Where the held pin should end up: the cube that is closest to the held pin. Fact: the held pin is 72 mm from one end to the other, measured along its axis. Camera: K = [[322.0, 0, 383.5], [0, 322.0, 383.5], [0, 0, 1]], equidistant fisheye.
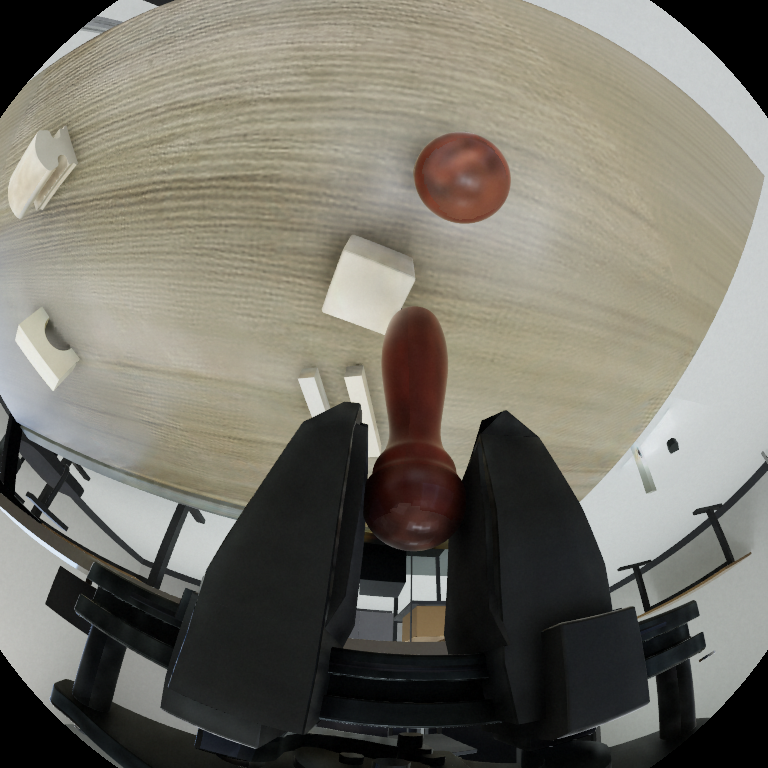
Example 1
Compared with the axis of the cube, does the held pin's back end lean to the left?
Yes
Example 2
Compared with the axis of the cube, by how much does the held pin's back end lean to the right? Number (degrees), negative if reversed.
-2
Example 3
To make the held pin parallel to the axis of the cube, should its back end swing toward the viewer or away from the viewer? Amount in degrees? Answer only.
Away, 1 degree
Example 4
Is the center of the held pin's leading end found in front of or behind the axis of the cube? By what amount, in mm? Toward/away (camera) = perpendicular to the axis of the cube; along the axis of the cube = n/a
0.0 mm
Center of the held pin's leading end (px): (414,328)
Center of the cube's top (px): (366,295)
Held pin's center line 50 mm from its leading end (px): (414,444)
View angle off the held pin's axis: 27 degrees
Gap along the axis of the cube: 24.1 mm
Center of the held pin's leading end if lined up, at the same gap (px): (359,324)
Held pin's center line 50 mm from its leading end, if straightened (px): (421,448)
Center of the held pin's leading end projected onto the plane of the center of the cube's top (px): (412,299)
